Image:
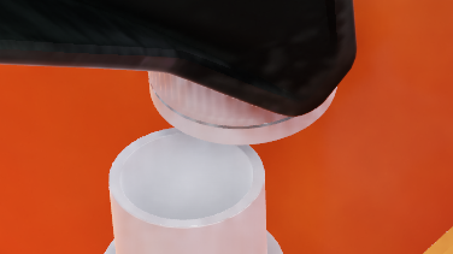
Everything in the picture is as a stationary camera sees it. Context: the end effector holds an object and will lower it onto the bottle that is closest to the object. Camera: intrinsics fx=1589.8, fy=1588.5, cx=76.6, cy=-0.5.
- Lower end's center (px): [242, 81]
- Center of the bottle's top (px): [186, 174]
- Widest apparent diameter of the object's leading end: 187 px
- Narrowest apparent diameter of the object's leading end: 122 px
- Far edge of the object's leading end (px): [238, 23]
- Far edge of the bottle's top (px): [184, 125]
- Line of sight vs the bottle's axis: 50 deg
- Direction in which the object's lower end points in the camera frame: [0.11, 0.79, 0.61]
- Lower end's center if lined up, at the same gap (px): [183, 138]
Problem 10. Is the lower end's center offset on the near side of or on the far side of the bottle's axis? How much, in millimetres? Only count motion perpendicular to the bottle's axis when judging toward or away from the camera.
Far side, 12.9 mm
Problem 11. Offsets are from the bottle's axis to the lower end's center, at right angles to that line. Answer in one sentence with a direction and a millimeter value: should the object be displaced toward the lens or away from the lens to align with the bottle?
It should be displaced 12.9 mm toward the lens.
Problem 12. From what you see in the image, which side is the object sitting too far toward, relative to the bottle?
The right
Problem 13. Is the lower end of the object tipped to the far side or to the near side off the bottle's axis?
Far side
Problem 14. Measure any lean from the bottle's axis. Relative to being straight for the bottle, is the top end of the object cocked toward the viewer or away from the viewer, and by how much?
Toward the viewer, 4°
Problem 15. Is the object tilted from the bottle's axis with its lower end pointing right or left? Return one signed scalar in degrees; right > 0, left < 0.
1
